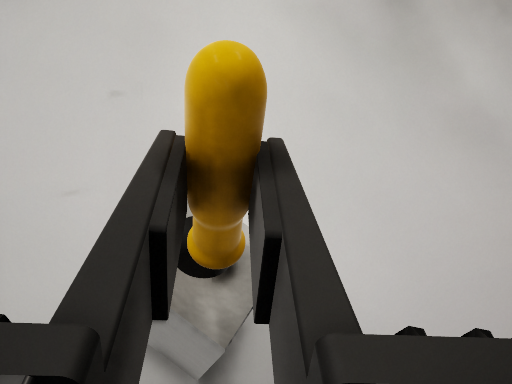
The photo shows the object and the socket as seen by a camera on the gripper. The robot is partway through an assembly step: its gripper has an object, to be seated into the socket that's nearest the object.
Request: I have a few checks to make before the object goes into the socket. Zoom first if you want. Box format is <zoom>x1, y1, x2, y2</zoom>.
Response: <zoom>70, 70, 360, 360</zoom>
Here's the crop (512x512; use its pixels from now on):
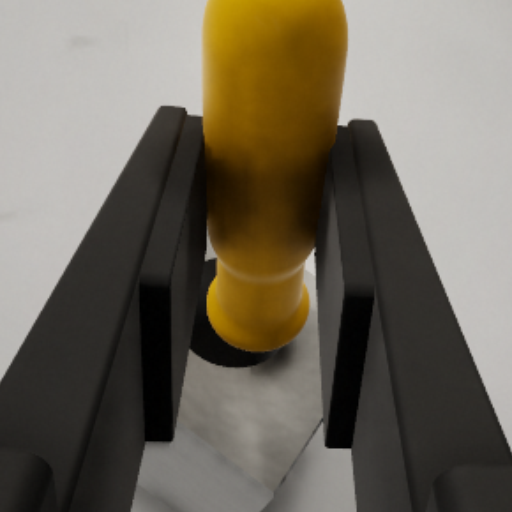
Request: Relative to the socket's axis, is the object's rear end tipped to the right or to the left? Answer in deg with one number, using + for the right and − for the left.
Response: -11
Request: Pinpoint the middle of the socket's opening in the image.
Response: (233, 310)
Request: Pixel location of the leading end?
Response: (258, 308)
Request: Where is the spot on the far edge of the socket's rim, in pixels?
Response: (255, 262)
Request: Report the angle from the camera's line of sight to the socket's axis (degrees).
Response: 28
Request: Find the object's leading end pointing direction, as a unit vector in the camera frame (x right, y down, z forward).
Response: [-0.11, 0.59, 0.80]
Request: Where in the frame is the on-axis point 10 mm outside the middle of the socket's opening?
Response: (243, 285)
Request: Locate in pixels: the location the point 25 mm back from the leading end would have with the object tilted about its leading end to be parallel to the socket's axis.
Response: (290, 242)
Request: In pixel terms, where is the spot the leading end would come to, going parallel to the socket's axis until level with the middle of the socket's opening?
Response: (255, 314)
